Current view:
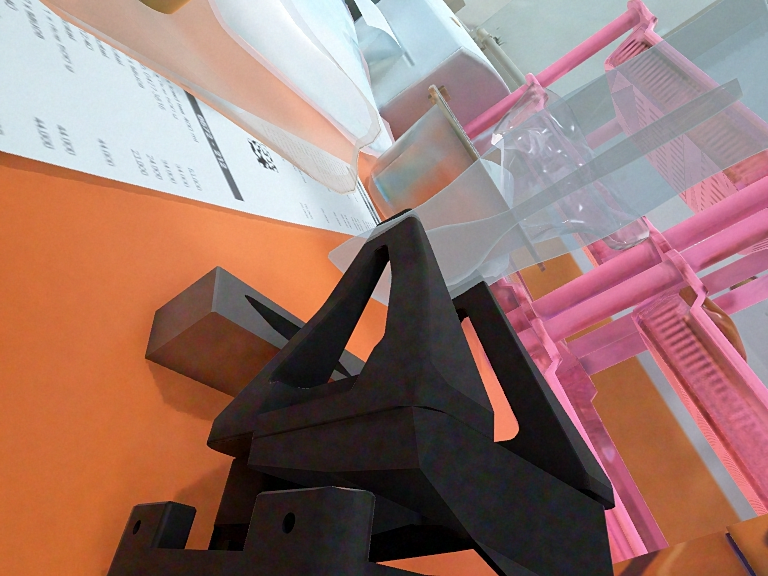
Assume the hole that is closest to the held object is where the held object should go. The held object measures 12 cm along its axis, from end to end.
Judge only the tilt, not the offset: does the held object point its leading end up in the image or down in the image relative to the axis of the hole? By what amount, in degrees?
1° up

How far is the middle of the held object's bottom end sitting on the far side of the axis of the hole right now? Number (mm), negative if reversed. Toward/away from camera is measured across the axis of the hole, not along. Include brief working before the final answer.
Leading end at [375, 296], hole at [304, 340]
Gap along the axis ≈ 22.1 mm
Pushed straight in, it lands at [327, 325]
Its miss has a component of 27.5 px away from the camera
Scale that way ≈ 1.42 px/mm
Offset = 27.5 / 1.42 = 19.4 mm
Answer: 19.4

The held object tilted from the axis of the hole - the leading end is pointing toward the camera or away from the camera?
Away

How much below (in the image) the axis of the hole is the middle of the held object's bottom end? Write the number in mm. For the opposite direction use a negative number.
-0.3

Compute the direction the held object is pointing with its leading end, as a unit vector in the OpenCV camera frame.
[-0.75, 0.43, 0.51]
